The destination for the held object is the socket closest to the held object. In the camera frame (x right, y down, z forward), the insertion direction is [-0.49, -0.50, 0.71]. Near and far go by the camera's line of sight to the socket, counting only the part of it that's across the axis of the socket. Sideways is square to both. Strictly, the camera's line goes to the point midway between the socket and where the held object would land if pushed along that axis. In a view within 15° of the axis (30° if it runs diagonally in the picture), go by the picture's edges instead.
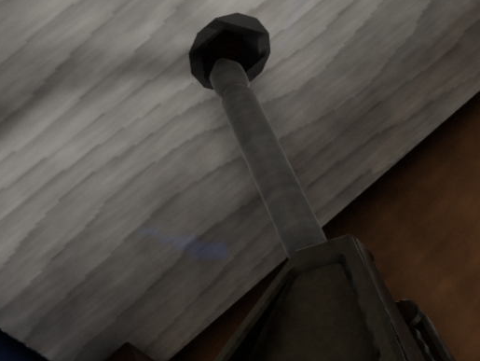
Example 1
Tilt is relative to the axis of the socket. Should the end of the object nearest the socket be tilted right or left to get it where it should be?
left
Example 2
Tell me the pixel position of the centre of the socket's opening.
(230,53)
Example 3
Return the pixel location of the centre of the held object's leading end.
(221,63)
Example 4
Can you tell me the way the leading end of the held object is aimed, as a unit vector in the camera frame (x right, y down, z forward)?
[-0.38, -0.59, 0.71]
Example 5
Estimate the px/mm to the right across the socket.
8.5
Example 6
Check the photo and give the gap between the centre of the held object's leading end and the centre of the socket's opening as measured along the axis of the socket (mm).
1.0
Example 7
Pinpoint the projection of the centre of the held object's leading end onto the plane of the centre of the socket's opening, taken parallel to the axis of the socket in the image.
(218,59)
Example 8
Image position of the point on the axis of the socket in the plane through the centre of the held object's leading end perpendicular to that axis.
(233,56)
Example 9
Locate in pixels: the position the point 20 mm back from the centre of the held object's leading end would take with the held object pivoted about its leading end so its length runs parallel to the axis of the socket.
(292,149)
